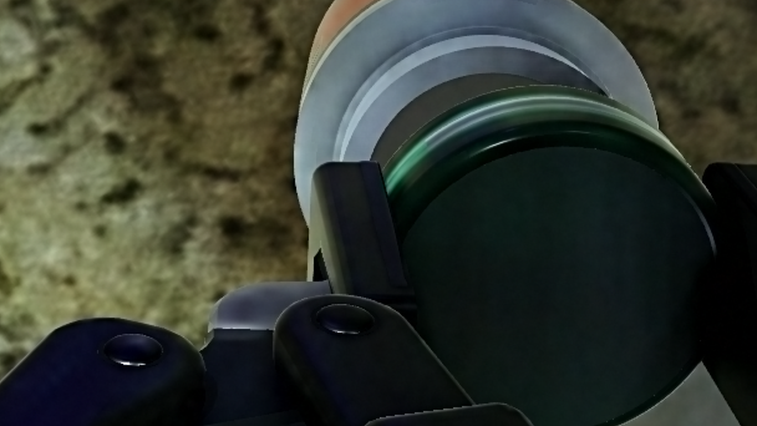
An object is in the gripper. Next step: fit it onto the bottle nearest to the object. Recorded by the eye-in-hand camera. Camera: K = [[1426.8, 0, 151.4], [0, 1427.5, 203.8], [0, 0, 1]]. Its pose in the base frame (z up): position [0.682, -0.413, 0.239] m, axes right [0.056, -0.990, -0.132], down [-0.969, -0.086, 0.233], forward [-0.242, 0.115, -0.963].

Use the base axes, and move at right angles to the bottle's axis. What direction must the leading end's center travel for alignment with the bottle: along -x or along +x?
+x

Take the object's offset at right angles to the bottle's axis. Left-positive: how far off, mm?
-3 mm

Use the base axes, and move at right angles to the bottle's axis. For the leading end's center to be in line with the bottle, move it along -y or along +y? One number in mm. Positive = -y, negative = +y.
-4

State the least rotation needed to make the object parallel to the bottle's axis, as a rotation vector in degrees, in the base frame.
[-5, 10, 0]

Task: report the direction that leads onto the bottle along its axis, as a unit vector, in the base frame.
[0.00, 0.00, -1.00]

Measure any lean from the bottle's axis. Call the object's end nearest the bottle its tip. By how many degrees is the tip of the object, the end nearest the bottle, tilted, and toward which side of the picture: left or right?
4° to the left

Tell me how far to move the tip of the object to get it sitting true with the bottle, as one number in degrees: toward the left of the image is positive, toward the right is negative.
-4°

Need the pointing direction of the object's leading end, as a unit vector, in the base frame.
[0.17, 0.09, -0.98]

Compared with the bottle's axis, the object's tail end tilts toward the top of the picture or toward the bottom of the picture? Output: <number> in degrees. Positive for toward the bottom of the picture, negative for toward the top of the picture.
+10

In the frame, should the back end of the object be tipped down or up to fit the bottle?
up

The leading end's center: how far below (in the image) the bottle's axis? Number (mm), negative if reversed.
+3

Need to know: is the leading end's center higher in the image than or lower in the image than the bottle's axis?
lower
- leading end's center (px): (526, 242)
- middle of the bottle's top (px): (488, 195)
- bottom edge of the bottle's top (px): (480, 337)
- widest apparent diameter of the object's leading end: 344 px
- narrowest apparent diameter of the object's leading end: 298 px
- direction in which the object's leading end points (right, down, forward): [0.05, -0.40, 0.92]
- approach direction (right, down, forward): [0.13, -0.23, 0.96]
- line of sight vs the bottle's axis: 14°
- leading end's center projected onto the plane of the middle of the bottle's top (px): (515, 219)
